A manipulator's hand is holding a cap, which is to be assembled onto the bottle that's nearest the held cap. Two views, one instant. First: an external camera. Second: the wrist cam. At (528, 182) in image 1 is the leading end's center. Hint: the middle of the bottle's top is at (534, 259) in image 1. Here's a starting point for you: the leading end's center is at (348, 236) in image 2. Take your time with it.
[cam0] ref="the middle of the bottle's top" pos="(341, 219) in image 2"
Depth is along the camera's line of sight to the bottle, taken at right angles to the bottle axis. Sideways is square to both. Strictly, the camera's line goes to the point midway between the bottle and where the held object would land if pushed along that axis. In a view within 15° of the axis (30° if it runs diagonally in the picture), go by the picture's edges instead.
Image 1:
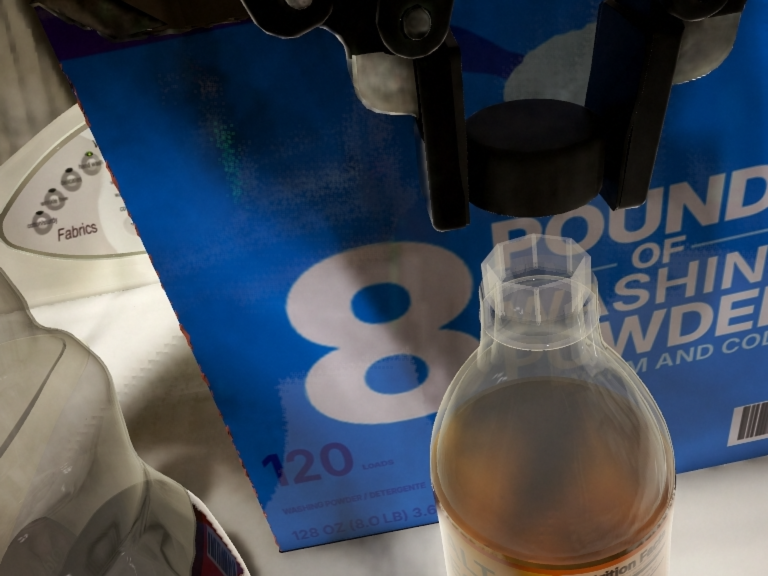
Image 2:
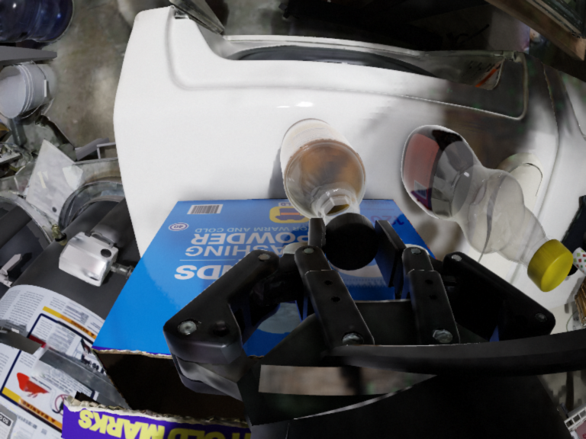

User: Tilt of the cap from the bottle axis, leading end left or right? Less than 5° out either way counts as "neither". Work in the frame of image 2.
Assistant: neither

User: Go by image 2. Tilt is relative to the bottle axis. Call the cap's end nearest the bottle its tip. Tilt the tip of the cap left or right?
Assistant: Left

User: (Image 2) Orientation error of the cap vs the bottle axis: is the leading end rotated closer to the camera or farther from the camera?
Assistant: Farther

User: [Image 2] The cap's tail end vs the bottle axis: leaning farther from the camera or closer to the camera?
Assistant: Closer
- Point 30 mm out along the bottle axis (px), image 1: (527, 137)
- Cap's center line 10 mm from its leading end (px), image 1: (530, 138)
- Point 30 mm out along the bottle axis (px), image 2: (352, 246)
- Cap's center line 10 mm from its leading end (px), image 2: (351, 245)
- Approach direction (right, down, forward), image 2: [-0.05, -0.47, 0.88]
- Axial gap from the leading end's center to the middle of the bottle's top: 19.8 mm
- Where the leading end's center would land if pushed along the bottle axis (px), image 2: (342, 220)
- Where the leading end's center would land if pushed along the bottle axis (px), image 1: (533, 259)
